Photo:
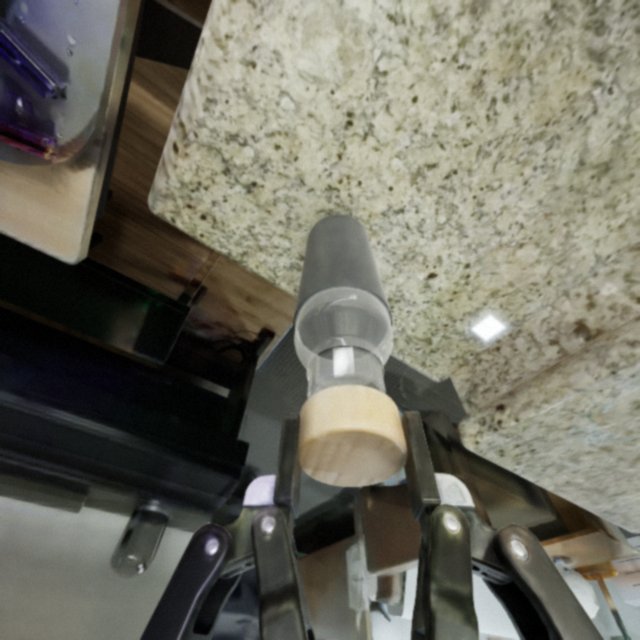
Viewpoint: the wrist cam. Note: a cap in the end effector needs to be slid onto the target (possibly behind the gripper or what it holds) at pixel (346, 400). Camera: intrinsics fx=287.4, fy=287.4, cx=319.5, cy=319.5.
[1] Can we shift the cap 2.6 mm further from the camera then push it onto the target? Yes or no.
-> Yes. It's already straight, so go ahead.

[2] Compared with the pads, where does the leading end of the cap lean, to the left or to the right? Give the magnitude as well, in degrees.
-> 0.1° right
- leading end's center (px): (348, 417)
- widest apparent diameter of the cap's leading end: 98 px
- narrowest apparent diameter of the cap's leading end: 61 px
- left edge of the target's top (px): (307, 402)
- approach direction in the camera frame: [0.03, -0.59, 0.81]
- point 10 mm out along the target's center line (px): (347, 416)
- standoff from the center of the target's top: 12.1 mm
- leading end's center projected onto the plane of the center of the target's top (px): (347, 397)
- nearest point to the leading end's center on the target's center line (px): (347, 420)
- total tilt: 0.8°
